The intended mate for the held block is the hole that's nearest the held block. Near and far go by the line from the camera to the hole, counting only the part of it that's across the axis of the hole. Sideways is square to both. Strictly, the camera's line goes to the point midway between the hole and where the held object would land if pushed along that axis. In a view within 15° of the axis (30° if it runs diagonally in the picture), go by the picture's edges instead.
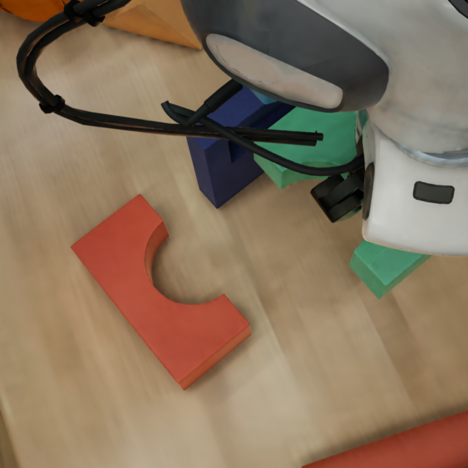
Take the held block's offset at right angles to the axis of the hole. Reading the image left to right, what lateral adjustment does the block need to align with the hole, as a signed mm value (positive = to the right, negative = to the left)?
-14 mm

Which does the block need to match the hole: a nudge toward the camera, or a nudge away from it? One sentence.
It needs a nudge away from the camera.

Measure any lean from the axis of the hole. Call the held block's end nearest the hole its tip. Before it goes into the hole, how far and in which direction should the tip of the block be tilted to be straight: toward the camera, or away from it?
2.3° away from the camera

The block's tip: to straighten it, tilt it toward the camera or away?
Away, by 2.3°.
